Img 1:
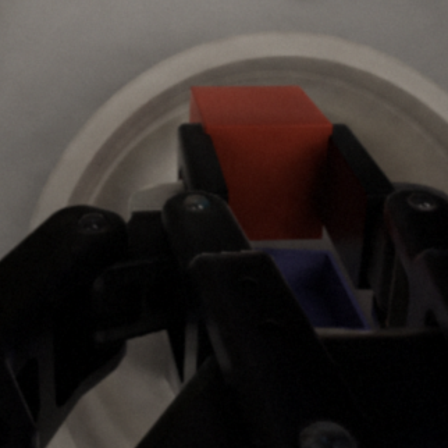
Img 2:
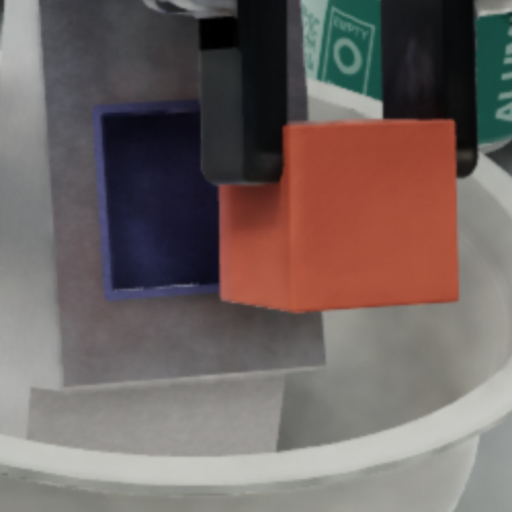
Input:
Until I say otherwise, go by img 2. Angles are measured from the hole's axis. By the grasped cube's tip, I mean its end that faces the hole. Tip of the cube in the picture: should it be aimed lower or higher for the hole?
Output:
lower
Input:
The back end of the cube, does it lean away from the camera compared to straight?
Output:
Yes
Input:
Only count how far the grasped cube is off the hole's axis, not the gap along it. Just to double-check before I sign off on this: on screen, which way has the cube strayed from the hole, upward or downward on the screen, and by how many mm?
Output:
Downward, 4.0 mm
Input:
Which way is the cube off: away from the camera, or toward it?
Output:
away
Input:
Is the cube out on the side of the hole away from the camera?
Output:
Yes
